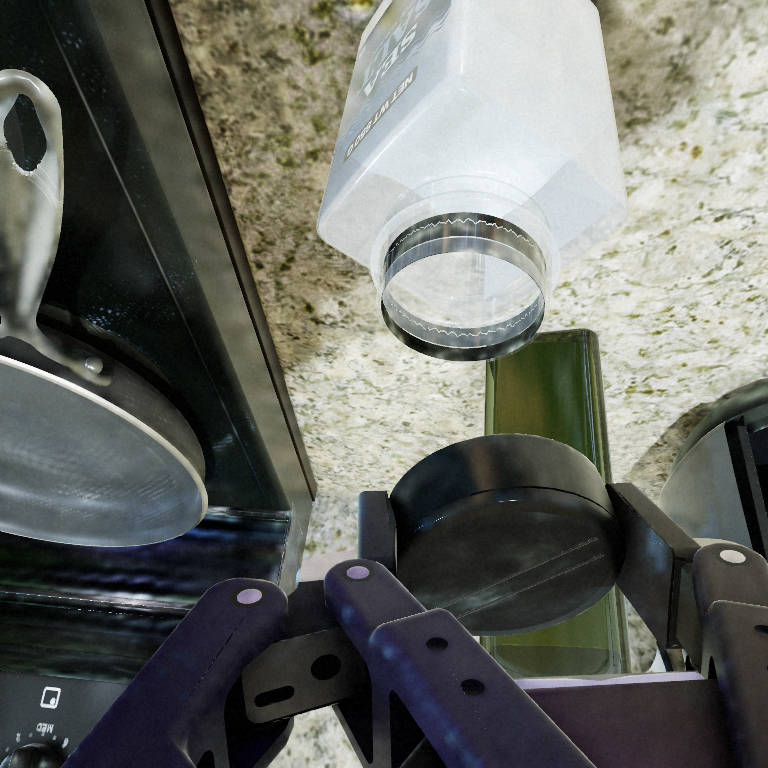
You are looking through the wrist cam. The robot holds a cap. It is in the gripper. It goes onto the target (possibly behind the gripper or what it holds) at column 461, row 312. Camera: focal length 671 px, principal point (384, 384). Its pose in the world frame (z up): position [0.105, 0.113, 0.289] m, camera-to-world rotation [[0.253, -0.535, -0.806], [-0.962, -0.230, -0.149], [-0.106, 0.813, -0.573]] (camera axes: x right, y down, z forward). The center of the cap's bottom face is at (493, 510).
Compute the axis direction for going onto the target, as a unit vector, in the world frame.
[0.00, 0.00, -1.00]
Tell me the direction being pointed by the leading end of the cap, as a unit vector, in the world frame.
[-0.28, 0.07, -0.96]
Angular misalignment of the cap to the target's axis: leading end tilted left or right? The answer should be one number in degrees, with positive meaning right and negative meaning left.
-9.4
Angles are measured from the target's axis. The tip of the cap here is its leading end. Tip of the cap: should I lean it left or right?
Right.
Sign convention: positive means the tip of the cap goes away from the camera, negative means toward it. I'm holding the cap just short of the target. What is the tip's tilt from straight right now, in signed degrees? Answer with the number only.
14.0
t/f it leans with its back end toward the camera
true
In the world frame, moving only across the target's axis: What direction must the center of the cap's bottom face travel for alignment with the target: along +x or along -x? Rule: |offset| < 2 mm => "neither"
+x
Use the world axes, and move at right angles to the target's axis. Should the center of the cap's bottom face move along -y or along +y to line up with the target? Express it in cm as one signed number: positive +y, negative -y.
1.43
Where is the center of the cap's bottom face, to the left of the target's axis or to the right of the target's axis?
right
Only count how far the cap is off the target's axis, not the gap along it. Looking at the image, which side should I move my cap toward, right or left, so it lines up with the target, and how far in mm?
Left, 10.1 mm
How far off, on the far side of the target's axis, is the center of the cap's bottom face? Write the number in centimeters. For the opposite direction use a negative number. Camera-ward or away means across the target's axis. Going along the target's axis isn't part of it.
1.39
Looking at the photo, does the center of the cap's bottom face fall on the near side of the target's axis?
no
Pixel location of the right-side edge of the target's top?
(550, 313)
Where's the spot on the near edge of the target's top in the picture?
(461, 247)
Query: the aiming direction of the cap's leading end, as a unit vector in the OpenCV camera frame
[-0.04, -0.64, 0.76]
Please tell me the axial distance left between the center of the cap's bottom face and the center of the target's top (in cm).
5.36 cm
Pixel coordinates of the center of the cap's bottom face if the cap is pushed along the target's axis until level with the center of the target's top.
(495, 343)
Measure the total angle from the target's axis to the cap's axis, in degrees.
16.8°
